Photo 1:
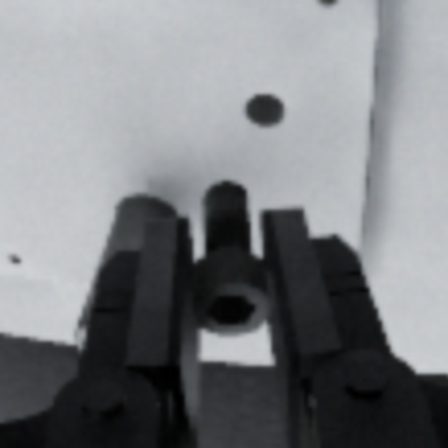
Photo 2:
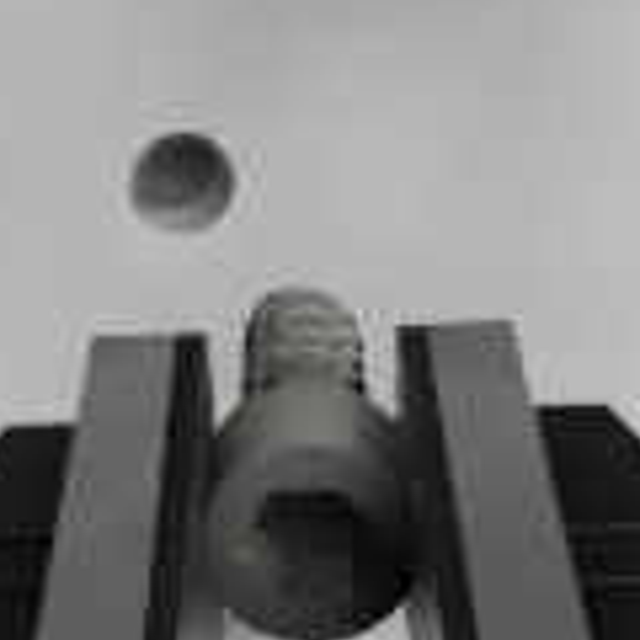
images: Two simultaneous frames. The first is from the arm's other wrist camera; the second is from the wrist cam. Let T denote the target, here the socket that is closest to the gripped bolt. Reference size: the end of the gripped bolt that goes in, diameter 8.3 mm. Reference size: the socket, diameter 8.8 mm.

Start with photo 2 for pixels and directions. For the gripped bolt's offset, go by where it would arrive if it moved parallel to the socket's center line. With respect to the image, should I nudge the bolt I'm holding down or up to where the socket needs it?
up
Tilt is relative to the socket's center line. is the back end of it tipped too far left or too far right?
left
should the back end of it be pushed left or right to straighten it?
right
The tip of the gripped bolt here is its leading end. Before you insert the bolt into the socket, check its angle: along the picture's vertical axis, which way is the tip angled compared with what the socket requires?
Up
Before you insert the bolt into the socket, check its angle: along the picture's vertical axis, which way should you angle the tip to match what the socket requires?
Down
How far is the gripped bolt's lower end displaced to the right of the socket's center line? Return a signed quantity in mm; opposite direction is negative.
4.0
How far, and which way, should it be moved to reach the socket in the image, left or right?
4.0 mm left
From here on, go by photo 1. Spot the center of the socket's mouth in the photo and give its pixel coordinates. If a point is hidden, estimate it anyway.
(265, 110)
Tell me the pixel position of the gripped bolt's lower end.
(225, 197)
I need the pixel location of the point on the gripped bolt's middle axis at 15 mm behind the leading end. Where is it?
(228, 253)
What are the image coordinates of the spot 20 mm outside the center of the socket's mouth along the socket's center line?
(254, 173)
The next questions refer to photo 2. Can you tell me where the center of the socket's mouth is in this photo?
(182, 185)
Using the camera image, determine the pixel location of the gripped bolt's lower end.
(302, 339)
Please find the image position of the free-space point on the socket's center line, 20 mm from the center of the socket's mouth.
(219, 244)
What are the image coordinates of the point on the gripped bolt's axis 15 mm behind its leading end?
(306, 437)
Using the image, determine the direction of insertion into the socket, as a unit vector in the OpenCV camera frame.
[-0.16, -0.14, 0.98]
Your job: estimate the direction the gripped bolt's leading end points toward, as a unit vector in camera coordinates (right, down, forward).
[0.02, -0.24, 0.97]
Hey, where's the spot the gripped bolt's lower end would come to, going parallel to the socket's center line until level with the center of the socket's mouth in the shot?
(228, 229)
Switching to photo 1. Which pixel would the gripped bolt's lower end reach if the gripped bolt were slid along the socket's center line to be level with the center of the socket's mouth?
(247, 94)
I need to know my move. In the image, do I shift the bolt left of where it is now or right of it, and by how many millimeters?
Right of it, 4.5 mm
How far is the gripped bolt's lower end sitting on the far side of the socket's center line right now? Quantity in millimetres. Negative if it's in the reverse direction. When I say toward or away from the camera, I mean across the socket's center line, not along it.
-3.5
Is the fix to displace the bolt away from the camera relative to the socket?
Yes
